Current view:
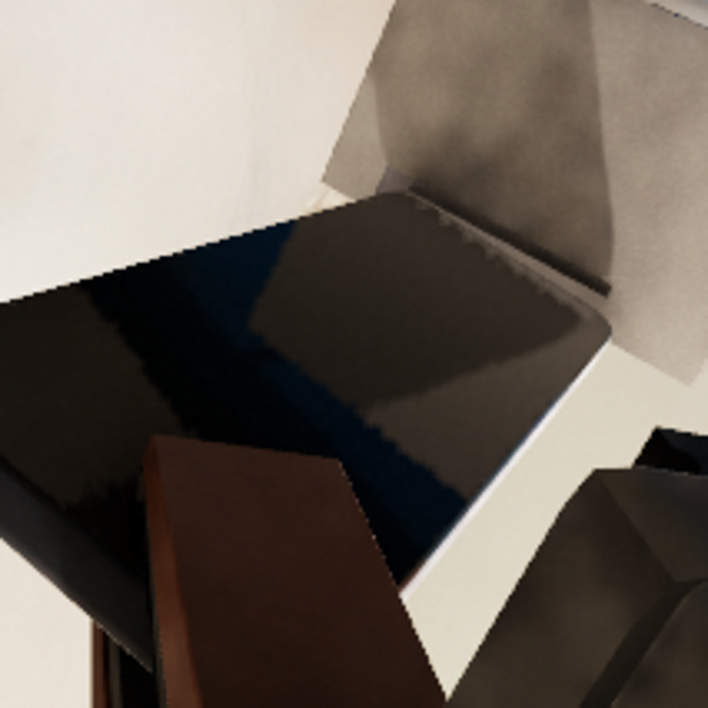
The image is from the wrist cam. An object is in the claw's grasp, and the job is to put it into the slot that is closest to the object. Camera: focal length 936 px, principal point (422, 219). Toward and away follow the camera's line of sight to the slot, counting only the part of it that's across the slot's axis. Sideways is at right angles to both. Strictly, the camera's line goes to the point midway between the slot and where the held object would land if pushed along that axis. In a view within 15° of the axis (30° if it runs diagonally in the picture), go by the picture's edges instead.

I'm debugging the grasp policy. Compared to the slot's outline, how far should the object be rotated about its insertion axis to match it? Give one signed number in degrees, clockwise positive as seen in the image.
-3°
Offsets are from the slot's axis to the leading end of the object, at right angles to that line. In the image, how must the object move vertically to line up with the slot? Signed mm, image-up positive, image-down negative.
+8.6 mm
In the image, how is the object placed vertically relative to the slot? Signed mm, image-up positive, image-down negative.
-8.6 mm
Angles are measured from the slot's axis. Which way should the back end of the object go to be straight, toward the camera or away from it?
Toward the camera, by 3°.
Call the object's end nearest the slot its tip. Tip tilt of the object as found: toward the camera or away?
As found, the tip is tilted 3° toward the camera.
